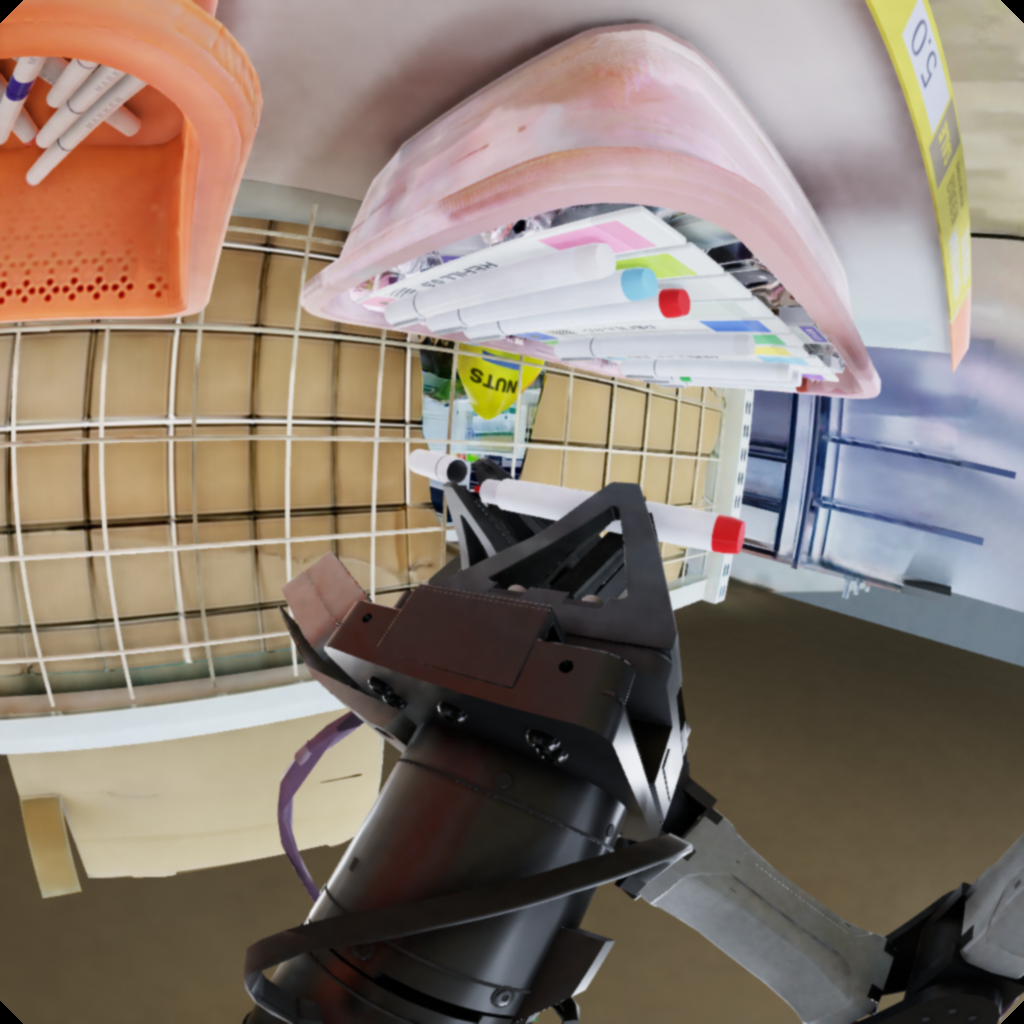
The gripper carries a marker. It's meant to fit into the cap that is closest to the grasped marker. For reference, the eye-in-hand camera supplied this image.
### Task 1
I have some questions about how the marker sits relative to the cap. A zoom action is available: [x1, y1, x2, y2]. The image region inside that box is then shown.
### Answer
[400, 410, 560, 570]
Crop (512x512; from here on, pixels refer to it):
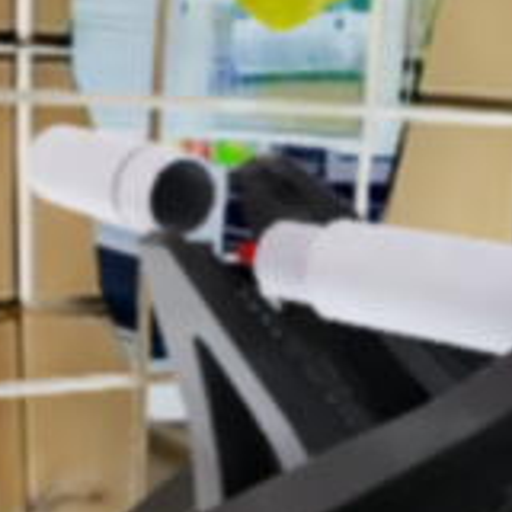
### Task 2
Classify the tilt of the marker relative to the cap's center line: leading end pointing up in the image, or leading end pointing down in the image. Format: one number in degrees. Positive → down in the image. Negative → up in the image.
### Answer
+5
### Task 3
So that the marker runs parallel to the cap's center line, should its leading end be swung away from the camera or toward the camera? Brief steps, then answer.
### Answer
If it were straight, the marker would be seen about 36° from end-on
It's seen about 48° from end-on
Its tail end leans 48 - 36 = 12° away from the camera, so its leading end points toward the camera
Final answer: Away
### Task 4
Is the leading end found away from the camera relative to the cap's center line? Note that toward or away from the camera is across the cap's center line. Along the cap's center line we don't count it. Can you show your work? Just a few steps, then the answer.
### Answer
Leading end at (238, 251), cap at (182, 196)
Gap along the axis ≈ 20.2 mm
Pushed straight in, it lands at (163, 228)
Its miss has a component of 10.0 px toward the camera
Scale that way ≈ 5.63 px/mm
Offset = 10.0 / 5.63 = 1.8 mm
Final answer: No
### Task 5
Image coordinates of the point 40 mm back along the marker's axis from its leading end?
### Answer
(476, 294)
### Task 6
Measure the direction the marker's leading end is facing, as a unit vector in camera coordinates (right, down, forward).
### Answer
[-0.78, -0.16, 0.61]
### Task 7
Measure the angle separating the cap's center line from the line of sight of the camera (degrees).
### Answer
33 deg
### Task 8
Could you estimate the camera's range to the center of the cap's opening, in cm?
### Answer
23.4 cm
